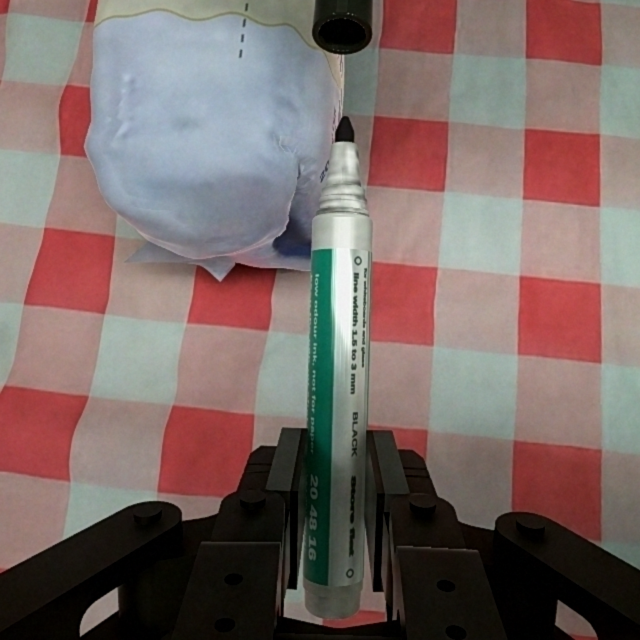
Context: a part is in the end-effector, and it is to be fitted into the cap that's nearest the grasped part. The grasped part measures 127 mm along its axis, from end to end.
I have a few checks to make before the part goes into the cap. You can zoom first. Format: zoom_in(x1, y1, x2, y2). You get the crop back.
zoom_in(200, 20, 510, 330)
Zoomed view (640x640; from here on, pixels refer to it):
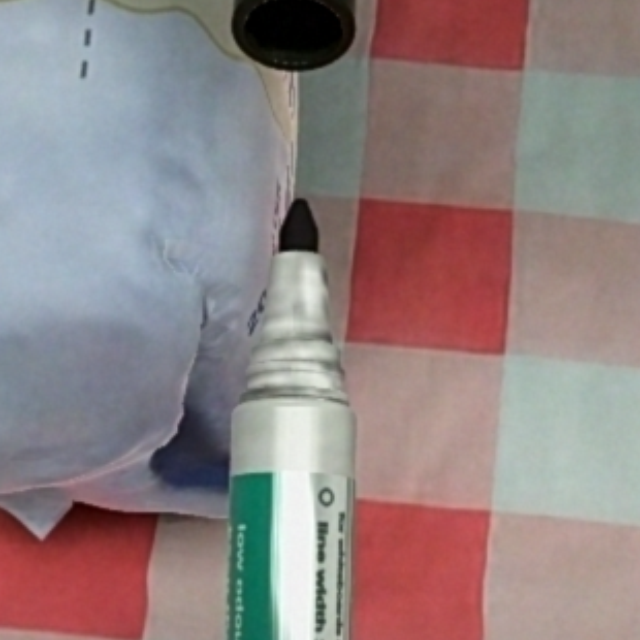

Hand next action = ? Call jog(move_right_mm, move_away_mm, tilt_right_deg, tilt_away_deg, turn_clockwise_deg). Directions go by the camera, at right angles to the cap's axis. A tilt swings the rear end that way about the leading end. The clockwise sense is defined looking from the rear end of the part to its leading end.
jog(-2.0, -0.4, -2, -12, 0)

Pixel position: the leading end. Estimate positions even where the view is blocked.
[299, 199]

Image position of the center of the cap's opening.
[293, 32]

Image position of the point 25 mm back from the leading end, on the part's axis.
[294, 397]

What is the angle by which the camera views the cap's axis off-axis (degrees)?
52°

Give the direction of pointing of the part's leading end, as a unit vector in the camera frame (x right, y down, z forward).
[0.03, -1.00, 0.02]

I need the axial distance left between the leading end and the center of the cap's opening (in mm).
23.9 mm

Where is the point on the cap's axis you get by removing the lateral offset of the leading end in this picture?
[284, 197]

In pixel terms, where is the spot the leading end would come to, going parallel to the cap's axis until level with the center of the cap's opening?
[308, 34]

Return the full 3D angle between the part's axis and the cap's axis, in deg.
12°
